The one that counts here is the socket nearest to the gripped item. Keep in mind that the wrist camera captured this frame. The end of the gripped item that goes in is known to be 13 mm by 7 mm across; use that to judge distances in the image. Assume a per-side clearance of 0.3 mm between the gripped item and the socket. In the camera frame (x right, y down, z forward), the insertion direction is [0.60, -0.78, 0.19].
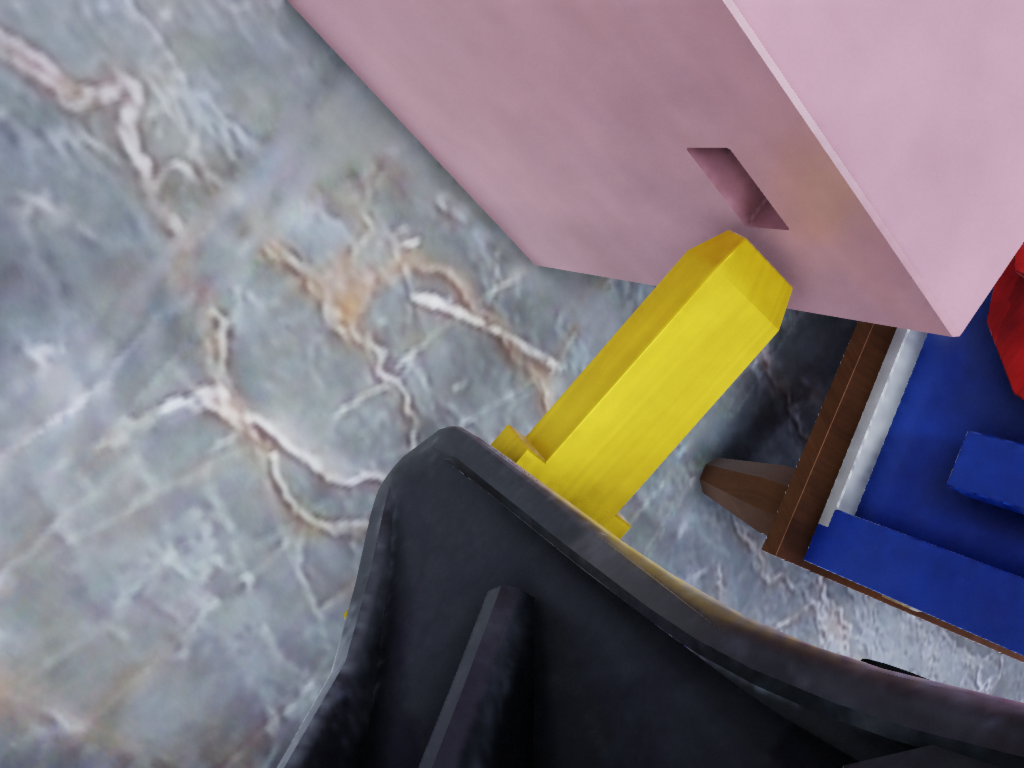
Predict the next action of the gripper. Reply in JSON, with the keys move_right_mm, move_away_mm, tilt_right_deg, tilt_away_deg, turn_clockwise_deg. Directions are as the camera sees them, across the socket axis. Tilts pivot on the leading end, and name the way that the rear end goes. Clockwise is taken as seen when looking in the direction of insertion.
{"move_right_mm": -7.1, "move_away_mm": -2.8, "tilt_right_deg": 5, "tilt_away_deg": -15, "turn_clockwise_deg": 0}
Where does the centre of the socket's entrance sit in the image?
(737, 189)
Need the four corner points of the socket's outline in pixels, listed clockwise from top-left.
(685, 147), (729, 147), (790, 230), (746, 226)
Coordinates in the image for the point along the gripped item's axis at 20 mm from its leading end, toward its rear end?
(649, 386)
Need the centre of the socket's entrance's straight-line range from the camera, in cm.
13.3 cm
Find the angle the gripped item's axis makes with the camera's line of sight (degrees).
81
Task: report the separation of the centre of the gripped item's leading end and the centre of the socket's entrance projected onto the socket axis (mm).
4.1
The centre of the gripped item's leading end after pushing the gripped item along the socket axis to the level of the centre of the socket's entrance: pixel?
(780, 232)
